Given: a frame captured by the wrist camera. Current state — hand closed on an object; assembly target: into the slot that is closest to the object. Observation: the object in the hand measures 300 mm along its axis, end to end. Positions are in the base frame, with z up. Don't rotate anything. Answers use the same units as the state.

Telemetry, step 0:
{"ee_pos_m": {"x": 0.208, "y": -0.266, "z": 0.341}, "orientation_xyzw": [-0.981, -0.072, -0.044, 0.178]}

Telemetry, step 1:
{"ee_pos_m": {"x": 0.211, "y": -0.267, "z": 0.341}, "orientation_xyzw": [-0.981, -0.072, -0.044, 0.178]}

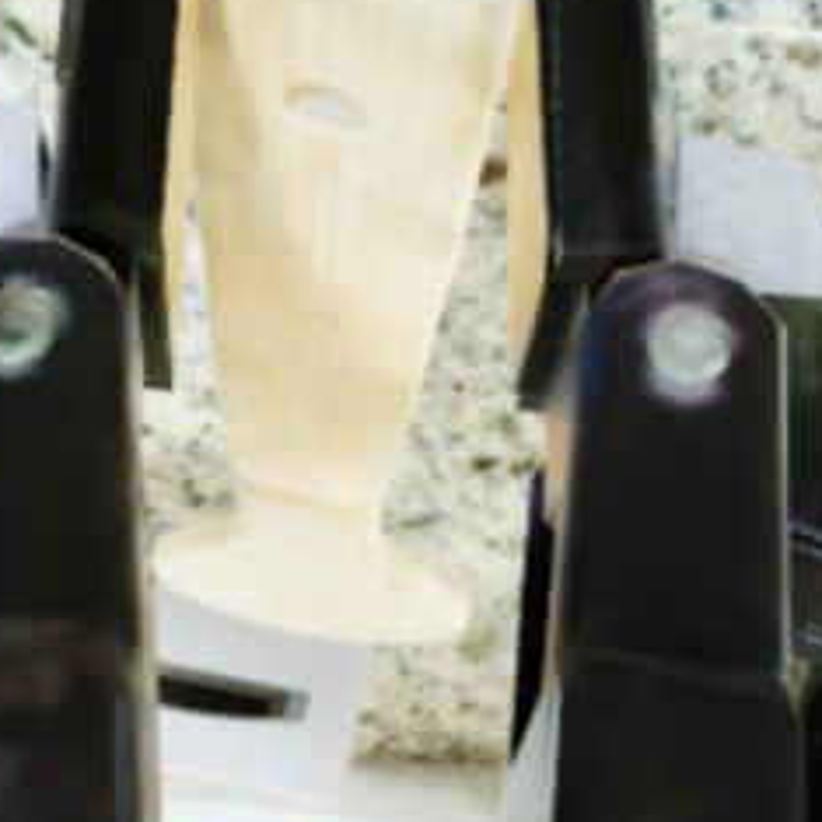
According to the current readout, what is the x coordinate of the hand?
0.211
